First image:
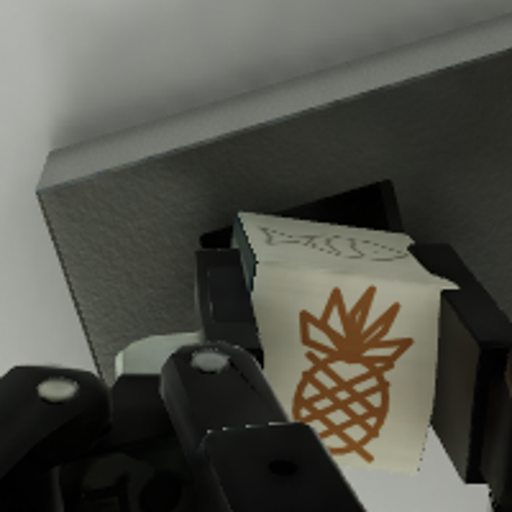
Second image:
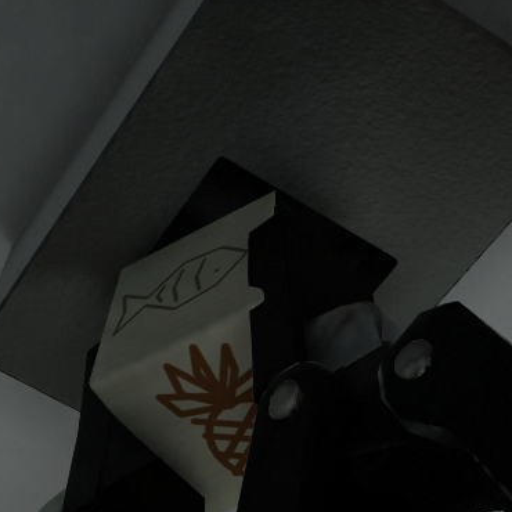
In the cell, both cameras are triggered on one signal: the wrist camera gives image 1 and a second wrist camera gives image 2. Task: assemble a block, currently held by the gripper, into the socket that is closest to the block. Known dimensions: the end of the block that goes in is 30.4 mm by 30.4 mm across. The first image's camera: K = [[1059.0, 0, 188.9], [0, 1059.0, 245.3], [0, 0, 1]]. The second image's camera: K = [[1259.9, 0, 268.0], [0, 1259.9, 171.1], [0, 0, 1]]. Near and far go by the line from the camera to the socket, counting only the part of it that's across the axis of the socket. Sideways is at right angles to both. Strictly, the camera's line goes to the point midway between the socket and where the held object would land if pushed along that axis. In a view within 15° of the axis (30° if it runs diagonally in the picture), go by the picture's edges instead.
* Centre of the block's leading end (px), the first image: (306, 305)
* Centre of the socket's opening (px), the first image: (318, 298)
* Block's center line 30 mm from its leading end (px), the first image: (340, 369)
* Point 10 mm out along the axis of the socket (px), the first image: (329, 318)
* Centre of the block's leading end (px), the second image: (246, 297)
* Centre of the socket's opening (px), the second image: (253, 283)
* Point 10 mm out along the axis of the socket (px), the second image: (250, 318)
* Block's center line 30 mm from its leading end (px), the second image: (231, 414)
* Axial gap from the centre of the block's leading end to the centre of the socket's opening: 1 mm
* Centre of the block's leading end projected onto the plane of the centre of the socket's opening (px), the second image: (247, 293)
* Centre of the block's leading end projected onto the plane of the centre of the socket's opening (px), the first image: (305, 303)
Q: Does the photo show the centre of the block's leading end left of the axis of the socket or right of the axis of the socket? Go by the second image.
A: Left
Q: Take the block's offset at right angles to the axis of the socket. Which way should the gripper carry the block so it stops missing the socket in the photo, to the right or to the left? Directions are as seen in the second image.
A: It should carry it to the right.
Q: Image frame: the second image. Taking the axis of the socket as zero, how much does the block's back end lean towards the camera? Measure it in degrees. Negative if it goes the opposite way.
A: 1
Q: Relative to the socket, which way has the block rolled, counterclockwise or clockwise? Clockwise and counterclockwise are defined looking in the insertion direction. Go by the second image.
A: Clockwise
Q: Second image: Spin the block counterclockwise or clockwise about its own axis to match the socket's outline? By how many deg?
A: Counterclockwise, 25°
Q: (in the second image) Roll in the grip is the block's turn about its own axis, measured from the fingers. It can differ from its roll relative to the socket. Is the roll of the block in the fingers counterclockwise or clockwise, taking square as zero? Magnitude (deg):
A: Clockwise, 8°
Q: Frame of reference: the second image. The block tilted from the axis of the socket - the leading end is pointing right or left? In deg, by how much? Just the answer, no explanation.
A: Right, 1°
